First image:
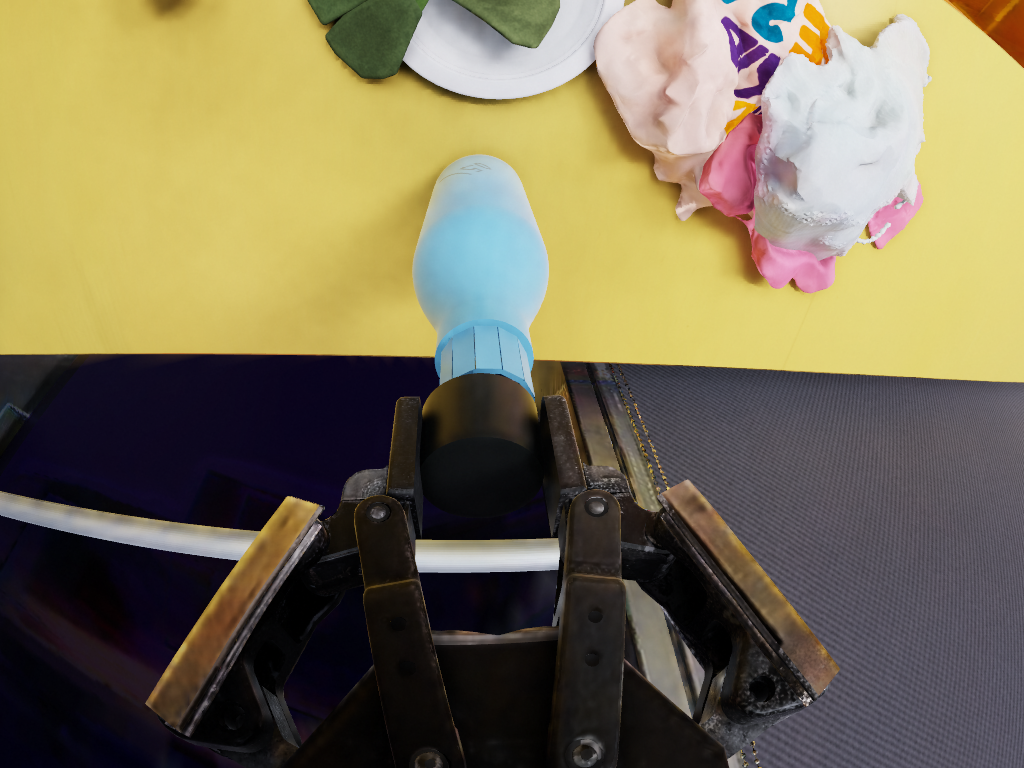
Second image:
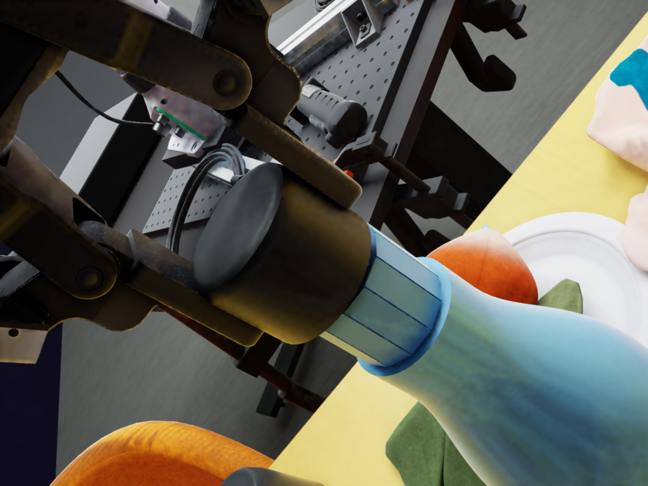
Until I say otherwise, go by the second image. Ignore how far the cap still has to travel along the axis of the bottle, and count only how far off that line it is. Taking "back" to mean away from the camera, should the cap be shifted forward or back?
back
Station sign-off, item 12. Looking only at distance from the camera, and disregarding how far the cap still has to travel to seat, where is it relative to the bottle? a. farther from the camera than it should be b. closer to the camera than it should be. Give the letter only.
b
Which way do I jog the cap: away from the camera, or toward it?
away
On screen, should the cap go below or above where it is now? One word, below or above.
above
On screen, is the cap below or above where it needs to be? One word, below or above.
below
